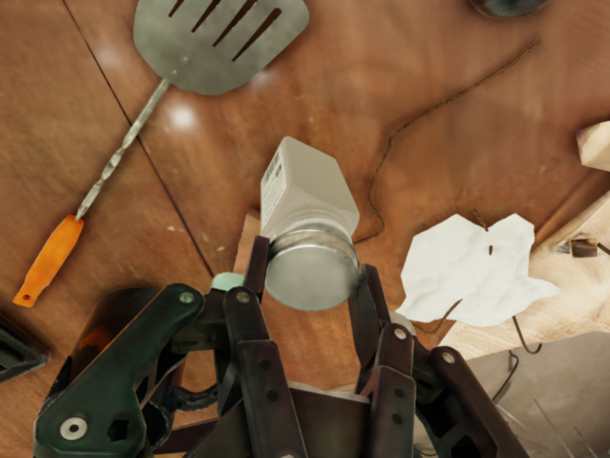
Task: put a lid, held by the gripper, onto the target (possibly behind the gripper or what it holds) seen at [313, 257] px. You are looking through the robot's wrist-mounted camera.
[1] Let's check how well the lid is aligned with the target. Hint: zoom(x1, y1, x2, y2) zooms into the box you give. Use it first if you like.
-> zoom(230, 200, 410, 380)
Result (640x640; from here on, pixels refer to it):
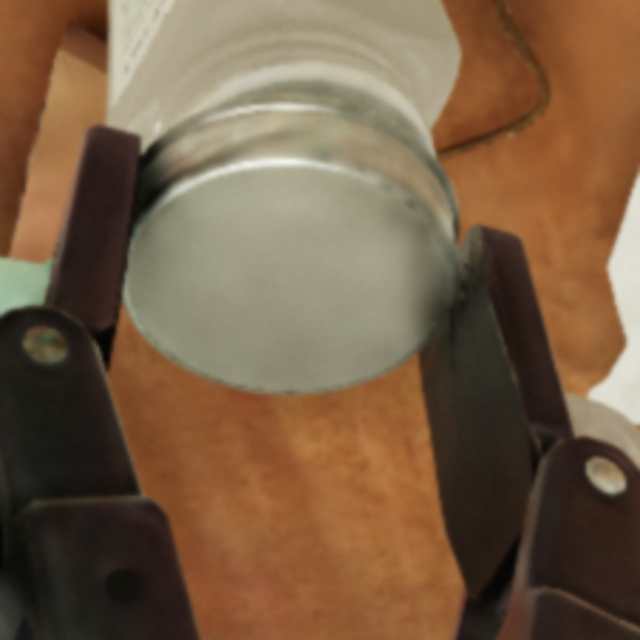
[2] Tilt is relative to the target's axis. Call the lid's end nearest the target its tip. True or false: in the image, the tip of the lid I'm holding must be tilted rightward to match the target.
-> False
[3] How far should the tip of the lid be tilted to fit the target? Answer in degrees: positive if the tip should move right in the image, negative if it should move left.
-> -7°
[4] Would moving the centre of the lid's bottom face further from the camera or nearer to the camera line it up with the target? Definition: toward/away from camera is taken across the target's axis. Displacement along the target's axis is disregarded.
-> Further
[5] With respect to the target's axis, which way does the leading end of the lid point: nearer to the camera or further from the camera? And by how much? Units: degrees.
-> Nearer, 6 degrees
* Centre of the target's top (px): [298, 201]
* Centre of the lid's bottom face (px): [288, 225]
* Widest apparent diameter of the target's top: 289 px
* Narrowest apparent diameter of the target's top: 230 px
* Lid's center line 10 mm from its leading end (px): [286, 280]
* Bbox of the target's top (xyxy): [155, 80, 441, 311]
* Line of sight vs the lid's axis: 43 degrees
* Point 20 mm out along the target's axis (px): [314, 296]
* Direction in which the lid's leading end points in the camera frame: [0.03, -0.62, 0.79]
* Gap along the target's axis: 5.9 mm
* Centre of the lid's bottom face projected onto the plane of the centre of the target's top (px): [284, 199]
